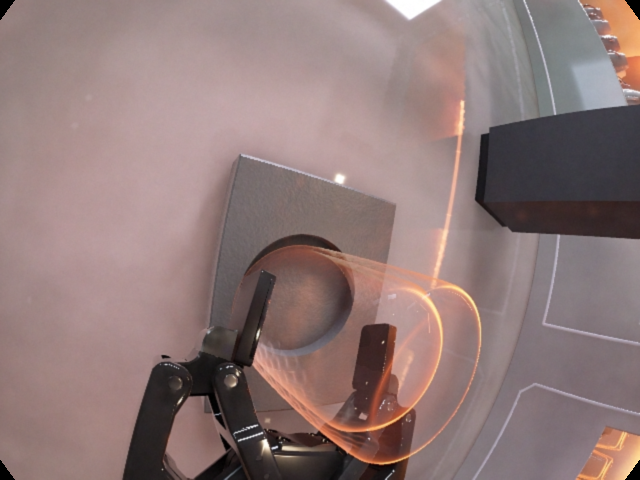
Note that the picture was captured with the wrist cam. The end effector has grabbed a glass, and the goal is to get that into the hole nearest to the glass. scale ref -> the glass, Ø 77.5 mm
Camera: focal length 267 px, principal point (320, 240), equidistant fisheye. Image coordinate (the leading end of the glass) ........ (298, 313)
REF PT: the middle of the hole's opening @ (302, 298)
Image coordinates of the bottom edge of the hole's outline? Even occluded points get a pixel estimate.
(303, 355)

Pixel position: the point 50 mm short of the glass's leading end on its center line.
(349, 342)

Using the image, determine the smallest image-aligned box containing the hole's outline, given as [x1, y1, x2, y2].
[239, 234, 354, 356]

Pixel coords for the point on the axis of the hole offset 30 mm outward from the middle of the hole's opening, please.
(326, 312)

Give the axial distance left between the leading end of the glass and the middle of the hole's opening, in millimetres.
13.2 mm

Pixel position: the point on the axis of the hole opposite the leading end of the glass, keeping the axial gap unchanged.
(311, 304)

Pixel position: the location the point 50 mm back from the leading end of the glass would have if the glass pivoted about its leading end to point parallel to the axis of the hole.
(348, 347)

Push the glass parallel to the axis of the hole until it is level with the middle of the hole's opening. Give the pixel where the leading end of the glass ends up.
(290, 306)

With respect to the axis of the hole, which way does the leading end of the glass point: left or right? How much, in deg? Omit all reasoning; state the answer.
Left, 1°

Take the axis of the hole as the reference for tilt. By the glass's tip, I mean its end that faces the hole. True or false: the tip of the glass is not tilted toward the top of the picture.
True

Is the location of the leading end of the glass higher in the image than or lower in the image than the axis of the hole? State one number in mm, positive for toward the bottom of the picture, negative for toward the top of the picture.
4.3

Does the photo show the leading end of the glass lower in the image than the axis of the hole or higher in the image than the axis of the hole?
Lower

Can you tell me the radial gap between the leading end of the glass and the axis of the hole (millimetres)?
9.3 mm

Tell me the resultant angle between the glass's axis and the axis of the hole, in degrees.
2°
